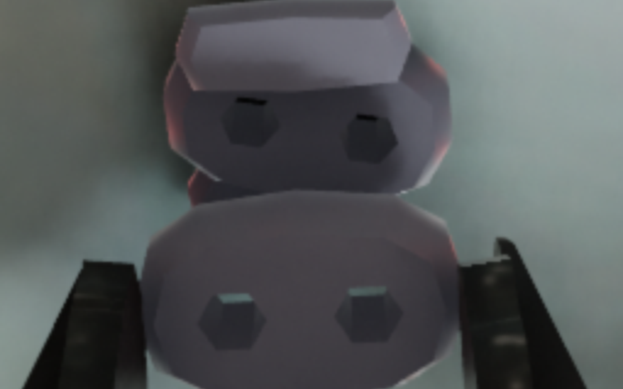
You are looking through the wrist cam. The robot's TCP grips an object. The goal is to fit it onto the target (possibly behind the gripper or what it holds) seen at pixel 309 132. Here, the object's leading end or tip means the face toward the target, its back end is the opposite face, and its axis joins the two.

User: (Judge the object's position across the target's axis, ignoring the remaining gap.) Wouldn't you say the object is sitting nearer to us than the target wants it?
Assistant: No
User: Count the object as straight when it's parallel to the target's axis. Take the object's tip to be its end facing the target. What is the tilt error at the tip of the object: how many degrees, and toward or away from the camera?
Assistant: 8° away from the camera
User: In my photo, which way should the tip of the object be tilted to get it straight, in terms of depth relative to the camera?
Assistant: Toward the camera
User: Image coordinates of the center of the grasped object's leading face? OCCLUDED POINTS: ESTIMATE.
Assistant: [302, 272]
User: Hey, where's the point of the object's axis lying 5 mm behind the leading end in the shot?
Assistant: [301, 303]
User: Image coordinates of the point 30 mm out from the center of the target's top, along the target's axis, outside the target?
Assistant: [308, 376]
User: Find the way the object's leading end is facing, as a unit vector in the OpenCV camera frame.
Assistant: [-0.04, -0.26, 0.96]
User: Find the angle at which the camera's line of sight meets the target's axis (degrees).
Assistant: 28°
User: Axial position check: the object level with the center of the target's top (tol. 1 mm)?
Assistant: No
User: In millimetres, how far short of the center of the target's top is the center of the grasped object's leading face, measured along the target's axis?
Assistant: 10.9 mm
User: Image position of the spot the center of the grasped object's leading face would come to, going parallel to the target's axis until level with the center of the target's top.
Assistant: [303, 193]
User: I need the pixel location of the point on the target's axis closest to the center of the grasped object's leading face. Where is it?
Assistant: [309, 206]
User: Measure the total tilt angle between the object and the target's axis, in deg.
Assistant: 8°
